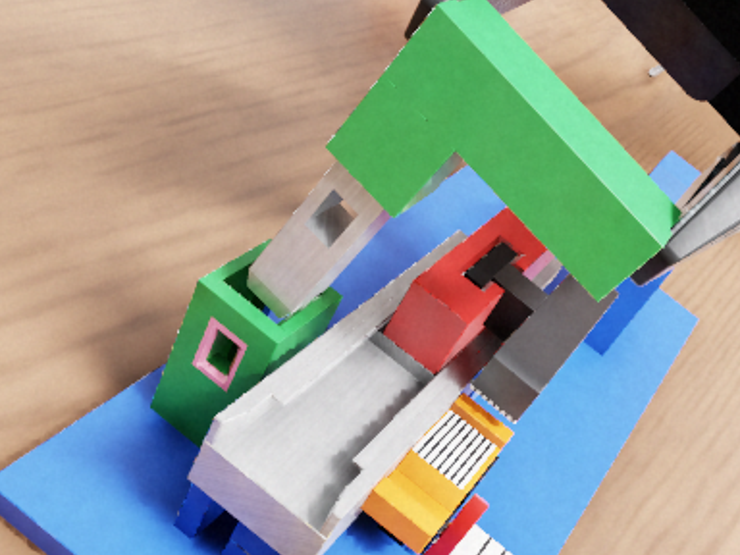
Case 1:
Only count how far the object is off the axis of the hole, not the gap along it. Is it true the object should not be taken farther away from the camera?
No
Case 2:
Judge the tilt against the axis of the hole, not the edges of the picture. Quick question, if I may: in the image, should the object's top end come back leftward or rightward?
It should come back 11° leftward.
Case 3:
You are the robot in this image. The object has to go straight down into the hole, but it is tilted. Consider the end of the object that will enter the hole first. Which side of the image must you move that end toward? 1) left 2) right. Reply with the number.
2
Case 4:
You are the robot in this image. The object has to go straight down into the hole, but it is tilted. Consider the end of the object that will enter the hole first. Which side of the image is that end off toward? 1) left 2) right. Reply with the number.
1
